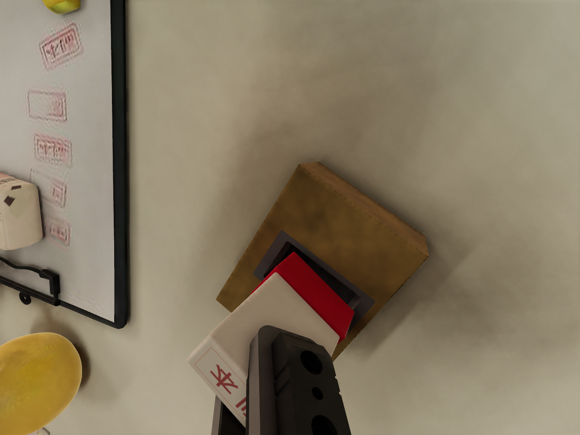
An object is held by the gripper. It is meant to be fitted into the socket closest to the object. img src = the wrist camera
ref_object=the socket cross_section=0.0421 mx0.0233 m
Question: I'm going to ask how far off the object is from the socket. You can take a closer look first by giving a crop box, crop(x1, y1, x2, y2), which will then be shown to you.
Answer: crop(160, 155, 440, 435)
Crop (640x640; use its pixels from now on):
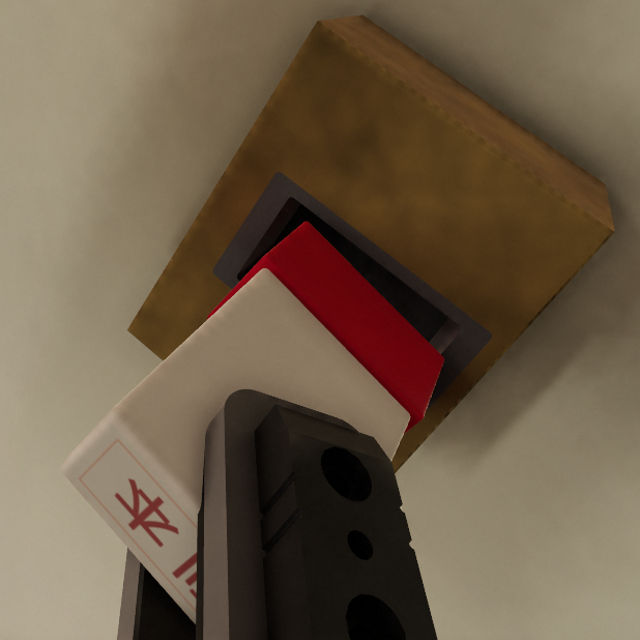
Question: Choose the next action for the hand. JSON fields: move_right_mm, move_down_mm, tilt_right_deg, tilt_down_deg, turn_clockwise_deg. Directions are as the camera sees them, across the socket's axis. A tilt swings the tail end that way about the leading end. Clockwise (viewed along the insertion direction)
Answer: {"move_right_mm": -2.0, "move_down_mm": -0.5, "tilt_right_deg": 1, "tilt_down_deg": 0, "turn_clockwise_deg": -8}
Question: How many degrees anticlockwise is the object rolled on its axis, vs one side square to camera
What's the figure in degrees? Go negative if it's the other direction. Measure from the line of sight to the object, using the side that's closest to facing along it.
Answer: -9
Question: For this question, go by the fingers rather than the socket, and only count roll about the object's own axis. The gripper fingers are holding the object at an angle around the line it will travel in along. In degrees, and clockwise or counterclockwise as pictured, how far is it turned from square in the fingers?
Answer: 7 degrees, clockwise
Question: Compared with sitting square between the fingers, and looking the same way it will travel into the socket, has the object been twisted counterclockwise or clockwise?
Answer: clockwise
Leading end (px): (345, 315)
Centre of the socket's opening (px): (343, 301)
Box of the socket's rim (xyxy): [235, 195, 463, 406]
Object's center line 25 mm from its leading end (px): (299, 379)
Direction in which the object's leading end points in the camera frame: [0.36, -0.20, 0.91]
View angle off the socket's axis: 29°
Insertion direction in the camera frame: [0.35, -0.20, 0.92]
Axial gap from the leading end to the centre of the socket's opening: 4.8 mm
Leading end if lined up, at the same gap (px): (336, 311)
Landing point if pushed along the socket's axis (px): (352, 305)
